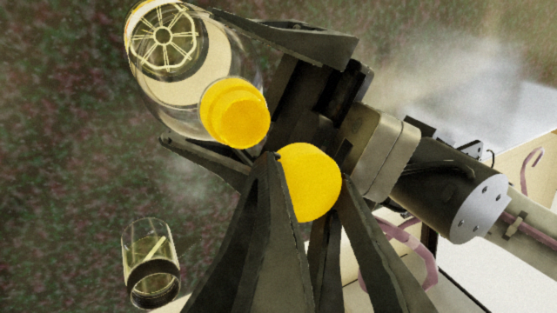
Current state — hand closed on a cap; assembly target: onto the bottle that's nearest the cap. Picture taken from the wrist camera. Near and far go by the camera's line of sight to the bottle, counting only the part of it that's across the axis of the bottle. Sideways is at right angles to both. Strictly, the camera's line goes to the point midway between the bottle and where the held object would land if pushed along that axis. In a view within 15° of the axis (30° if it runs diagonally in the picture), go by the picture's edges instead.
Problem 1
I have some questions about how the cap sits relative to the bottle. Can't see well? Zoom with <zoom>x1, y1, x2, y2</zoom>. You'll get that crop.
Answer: <zoom>180, 60, 350, 230</zoom>
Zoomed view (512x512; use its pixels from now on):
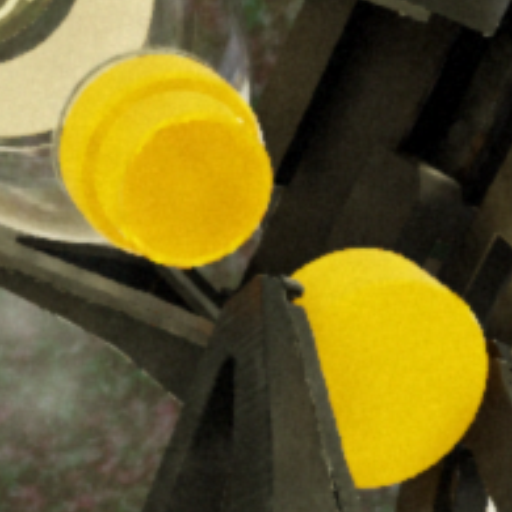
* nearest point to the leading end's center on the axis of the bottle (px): (280, 279)
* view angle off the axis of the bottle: 28°
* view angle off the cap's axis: 33°
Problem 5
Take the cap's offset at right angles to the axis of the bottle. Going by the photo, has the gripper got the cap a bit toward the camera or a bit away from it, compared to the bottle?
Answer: A bit away from the camera, 16 mm.
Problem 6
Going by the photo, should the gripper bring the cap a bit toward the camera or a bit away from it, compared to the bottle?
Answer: A bit toward the camera, 16 mm.
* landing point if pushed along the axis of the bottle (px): (259, 258)
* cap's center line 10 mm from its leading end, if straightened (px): (384, 387)
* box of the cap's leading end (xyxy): [246, 247, 445, 447]
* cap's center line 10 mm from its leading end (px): (380, 381)
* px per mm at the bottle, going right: 6.7
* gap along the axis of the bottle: 31 mm
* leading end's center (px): (349, 350)
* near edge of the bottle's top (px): (141, 136)
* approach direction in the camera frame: [-0.41, -0.42, 0.81]
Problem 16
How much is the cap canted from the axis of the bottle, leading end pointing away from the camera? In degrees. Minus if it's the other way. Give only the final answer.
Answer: 7
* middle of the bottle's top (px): (196, 192)
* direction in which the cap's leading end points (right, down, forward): [-0.35, -0.34, 0.88]
